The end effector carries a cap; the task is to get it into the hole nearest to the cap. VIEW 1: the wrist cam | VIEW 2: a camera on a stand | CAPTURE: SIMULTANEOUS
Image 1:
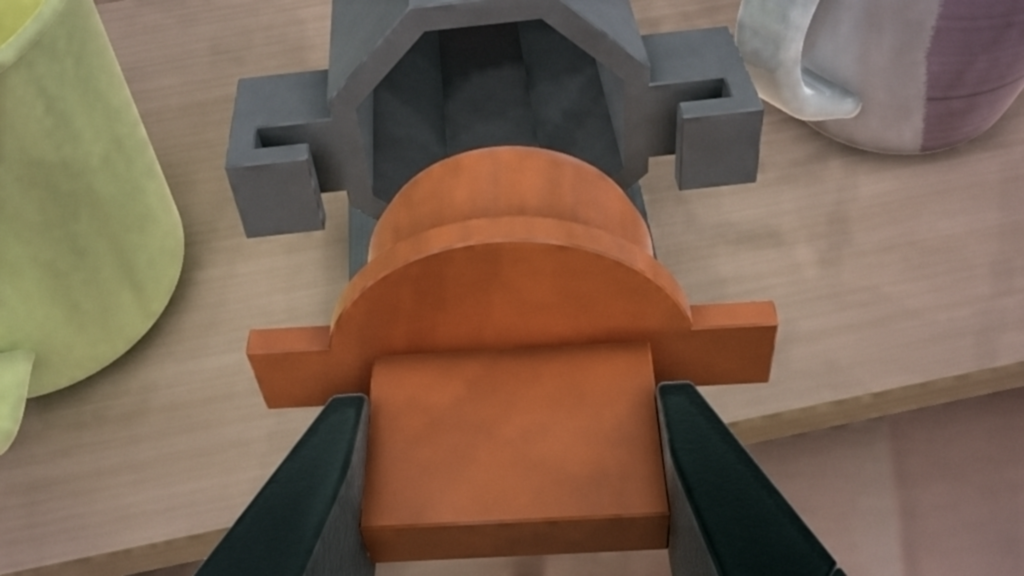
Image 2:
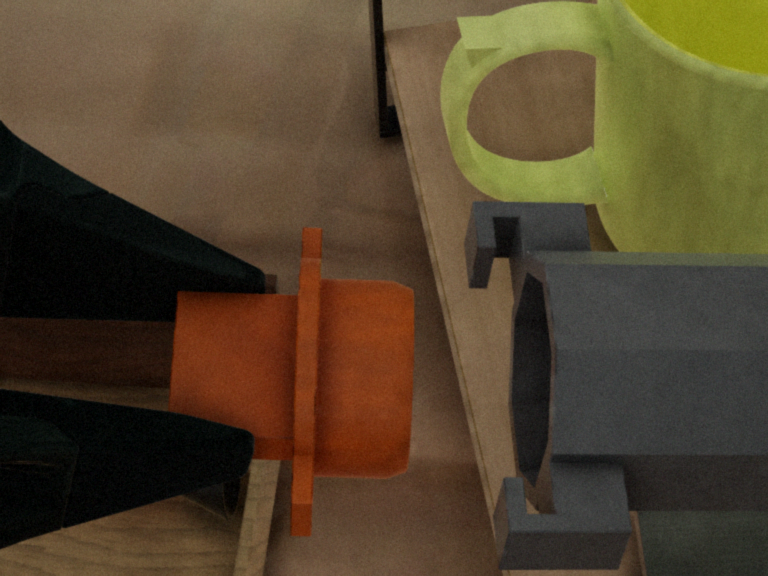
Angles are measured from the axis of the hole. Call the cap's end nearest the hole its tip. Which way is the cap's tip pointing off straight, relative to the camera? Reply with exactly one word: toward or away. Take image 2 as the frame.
toward
